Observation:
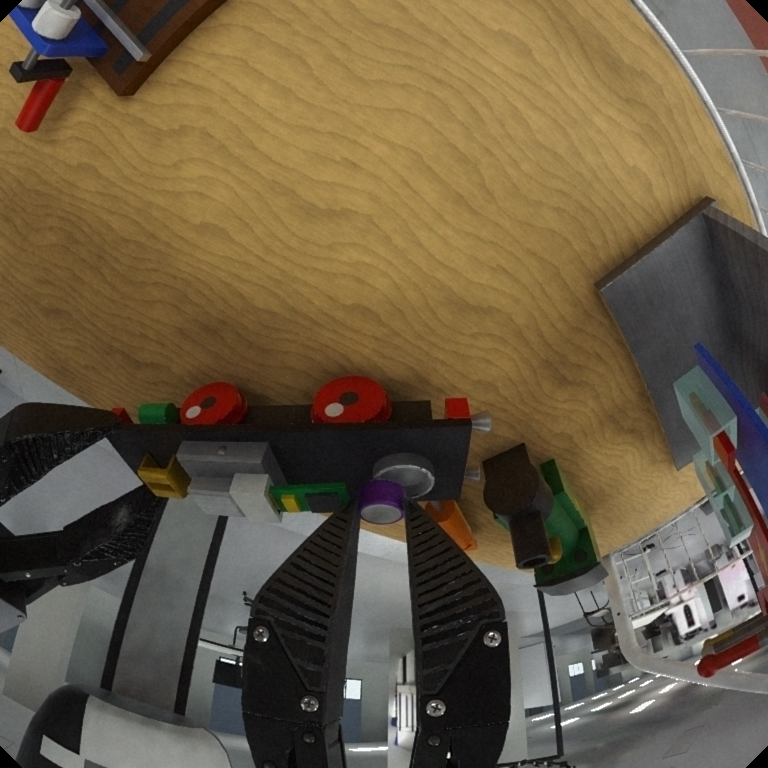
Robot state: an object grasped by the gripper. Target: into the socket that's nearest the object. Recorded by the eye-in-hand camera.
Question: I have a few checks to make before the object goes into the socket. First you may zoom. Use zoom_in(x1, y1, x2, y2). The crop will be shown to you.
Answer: zoom_in(290, 390, 470, 570)
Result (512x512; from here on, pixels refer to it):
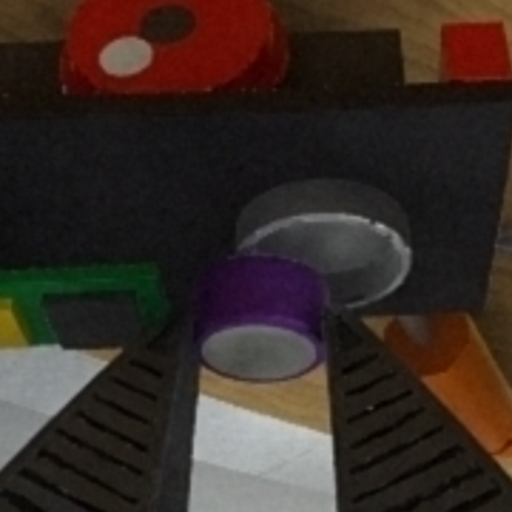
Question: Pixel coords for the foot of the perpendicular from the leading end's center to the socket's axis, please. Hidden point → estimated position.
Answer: [323, 267]
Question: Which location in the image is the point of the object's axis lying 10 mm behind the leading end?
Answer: [258, 353]
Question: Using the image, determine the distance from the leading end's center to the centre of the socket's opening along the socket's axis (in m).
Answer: 0.0002
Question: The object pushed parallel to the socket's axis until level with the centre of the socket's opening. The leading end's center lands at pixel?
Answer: [261, 287]
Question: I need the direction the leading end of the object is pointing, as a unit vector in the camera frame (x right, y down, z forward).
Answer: [0.02, -0.65, 0.76]
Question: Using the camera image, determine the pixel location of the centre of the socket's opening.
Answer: [322, 266]
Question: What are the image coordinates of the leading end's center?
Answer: [260, 288]
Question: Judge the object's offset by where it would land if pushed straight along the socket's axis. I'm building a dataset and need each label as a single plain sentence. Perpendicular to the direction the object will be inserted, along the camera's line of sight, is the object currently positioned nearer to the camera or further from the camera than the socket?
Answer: It is positioned further from the camera.
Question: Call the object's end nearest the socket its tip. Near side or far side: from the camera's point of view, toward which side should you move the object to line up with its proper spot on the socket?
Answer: Near side
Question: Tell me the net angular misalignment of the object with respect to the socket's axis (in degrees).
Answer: 1
